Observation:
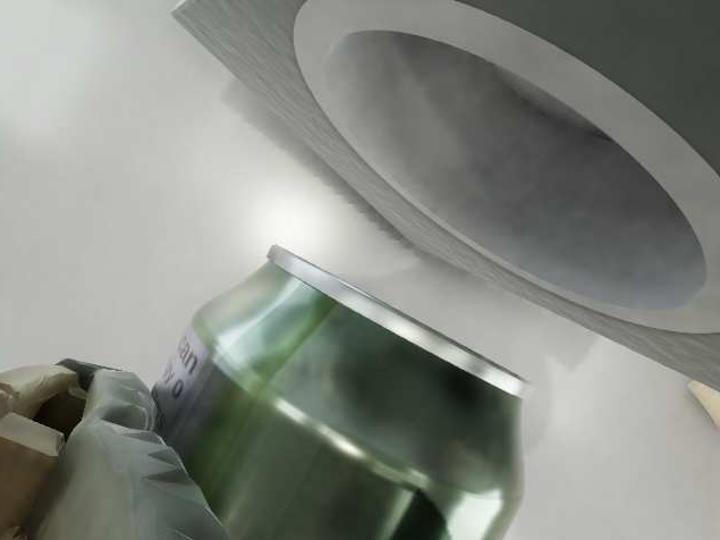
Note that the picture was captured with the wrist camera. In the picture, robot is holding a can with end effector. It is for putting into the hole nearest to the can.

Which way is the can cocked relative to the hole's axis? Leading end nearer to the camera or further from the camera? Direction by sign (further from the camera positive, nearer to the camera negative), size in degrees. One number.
-1
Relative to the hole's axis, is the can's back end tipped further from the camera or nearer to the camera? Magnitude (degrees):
further, 1 degree
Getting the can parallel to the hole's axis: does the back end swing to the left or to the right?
left
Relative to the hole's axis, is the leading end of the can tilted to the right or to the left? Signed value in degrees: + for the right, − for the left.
-8
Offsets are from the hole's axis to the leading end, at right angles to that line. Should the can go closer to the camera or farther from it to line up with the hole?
Closer
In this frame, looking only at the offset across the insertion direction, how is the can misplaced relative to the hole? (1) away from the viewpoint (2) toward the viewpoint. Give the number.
1
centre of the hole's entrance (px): (483, 191)
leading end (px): (399, 310)
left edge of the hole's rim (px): (326, 85)
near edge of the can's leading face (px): (400, 311)
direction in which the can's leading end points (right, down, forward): [0.48, -0.88, 0.03]
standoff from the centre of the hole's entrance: 25.9 mm
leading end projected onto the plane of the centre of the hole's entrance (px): (479, 201)
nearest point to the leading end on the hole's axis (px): (397, 308)
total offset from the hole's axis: 5.5 mm
